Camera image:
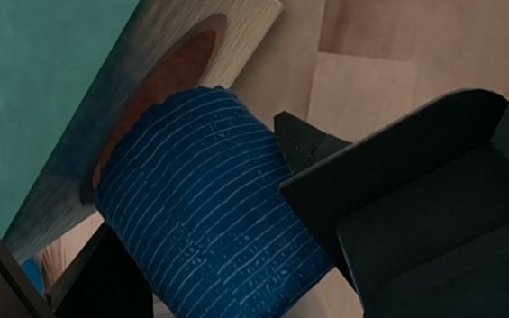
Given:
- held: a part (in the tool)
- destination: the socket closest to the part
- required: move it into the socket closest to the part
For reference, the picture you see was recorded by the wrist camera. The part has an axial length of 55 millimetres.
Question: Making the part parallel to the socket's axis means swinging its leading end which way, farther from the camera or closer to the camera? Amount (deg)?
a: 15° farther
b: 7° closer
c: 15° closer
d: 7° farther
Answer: c
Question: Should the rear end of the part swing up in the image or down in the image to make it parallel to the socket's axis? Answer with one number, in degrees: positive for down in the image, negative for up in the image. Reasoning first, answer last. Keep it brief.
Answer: Leading end at (163, 143)
50 mm back along its center line: (278, 289)
If it were straight, that would be at (310, 251)
The difference has a component of 45.7 px down in the image
At about 3.87 px/mm, that's 45.7 / 3.87 = 11.8 mm
Its rear end leans asin(11.8 / 50) = 14° that way, so its leading end points up in the image
So: -14
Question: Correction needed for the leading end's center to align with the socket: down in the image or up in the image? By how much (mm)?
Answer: 6.0 mm up
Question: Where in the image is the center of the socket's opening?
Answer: (157, 112)
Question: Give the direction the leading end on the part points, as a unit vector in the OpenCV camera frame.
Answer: [-0.61, -0.72, 0.32]
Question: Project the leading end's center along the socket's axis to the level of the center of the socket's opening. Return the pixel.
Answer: (144, 129)
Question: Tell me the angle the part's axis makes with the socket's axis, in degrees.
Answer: 20
